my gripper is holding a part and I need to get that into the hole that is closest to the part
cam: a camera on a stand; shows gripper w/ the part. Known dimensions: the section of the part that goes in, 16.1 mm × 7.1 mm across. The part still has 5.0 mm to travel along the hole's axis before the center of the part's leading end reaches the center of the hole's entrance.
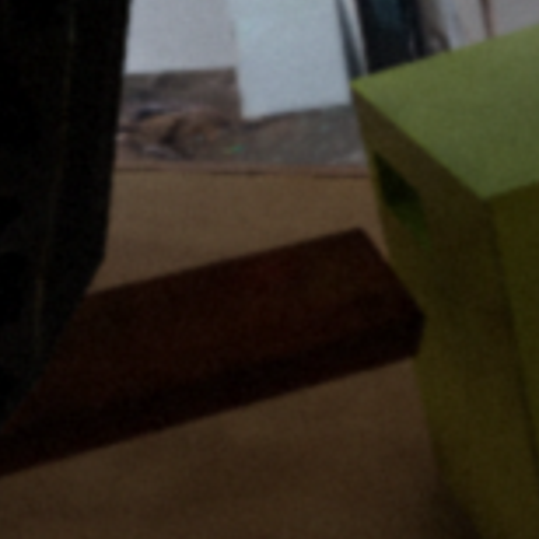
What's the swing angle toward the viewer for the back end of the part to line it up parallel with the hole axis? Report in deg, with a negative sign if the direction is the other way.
-14.1
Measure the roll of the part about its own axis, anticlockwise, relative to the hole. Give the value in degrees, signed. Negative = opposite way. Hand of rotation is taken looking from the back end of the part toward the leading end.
-21.8
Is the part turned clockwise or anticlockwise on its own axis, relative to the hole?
Clockwise
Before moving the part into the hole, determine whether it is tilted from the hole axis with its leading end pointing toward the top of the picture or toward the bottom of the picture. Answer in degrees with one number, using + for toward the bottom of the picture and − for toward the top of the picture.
+3.0
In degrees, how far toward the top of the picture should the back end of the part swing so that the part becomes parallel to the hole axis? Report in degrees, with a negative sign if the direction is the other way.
-3.0
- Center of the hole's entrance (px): (400, 199)
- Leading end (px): (388, 289)
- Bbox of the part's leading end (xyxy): [353, 224, 427, 359]
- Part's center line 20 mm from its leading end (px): (231, 332)
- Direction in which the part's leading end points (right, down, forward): [0.93, -0.19, 0.33]
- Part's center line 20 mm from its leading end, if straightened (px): (226, 342)
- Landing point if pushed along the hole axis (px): (428, 277)
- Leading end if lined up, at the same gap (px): (361, 211)
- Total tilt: 14.4°
